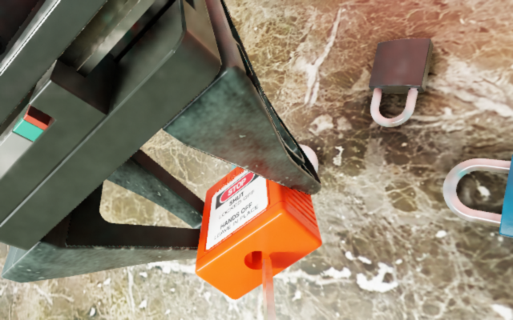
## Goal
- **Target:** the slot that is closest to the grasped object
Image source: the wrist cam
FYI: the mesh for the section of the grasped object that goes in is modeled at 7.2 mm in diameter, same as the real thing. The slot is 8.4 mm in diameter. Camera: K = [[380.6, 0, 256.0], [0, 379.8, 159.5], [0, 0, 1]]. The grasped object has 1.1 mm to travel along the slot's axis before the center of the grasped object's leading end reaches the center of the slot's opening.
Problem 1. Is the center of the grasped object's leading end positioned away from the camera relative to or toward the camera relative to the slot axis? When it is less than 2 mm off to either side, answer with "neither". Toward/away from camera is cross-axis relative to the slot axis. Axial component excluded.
neither

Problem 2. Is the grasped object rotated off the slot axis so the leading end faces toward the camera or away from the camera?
away

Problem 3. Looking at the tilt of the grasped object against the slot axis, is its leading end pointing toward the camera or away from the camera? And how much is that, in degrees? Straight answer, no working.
away, 4°

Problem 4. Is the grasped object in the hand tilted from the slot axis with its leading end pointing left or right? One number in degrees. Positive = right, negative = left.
0

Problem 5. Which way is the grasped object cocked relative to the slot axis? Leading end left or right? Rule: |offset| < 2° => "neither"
neither
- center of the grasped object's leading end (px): [266, 261]
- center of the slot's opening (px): [257, 260]
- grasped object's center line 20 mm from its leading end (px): [269, 313]
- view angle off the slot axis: 46°
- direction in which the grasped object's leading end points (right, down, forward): [-0.02, -0.46, 0.89]
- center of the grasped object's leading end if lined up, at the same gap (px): [257, 262]
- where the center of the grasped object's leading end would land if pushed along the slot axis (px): [266, 258]
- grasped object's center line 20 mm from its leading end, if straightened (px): [270, 316]
